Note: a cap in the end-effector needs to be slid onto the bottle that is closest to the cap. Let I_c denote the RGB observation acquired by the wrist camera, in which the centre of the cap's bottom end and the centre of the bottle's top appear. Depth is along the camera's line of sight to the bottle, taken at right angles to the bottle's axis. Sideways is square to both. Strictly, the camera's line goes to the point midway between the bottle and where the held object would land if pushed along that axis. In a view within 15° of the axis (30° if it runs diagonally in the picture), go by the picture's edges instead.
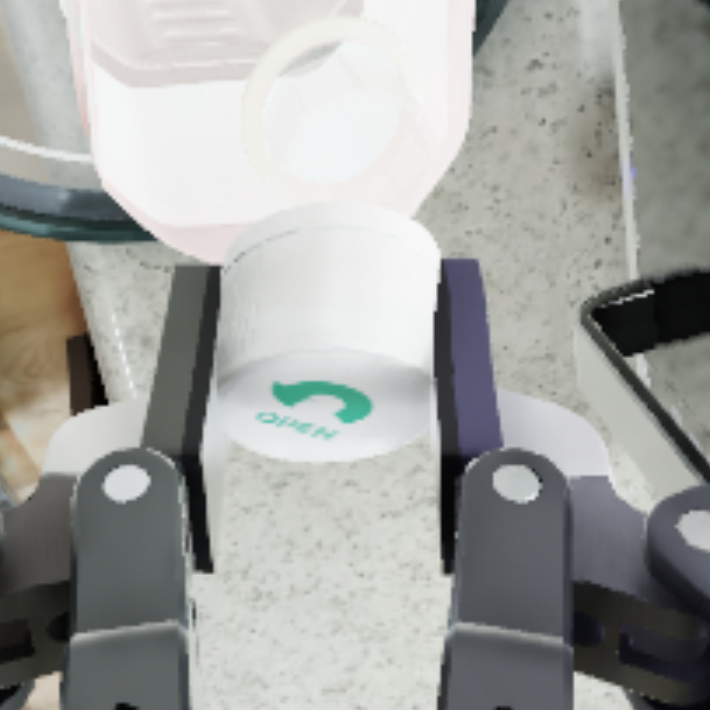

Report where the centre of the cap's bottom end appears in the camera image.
[331, 266]
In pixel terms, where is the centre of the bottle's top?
[360, 164]
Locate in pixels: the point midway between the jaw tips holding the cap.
[330, 310]
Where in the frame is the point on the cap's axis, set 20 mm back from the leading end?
[330, 391]
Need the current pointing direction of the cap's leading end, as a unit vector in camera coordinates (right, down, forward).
[0.03, -0.73, 0.68]
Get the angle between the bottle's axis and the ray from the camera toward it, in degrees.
28°
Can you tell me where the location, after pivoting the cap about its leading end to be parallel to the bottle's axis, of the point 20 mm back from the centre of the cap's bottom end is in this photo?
[366, 340]
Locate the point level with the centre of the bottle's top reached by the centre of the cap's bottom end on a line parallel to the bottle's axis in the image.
[307, 215]
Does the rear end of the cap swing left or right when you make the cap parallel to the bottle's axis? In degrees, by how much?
Right, 22°
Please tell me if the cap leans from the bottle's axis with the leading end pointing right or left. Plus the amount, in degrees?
Right, 22°
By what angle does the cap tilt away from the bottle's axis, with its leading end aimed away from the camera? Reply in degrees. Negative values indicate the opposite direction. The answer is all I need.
-19
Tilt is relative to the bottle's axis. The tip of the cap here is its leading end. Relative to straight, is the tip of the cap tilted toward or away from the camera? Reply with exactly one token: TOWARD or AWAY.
TOWARD
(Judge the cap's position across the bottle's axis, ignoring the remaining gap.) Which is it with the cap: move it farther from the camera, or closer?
Move it closer to the camera, 3.3 mm.
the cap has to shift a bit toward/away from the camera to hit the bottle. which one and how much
toward, 3.3 mm
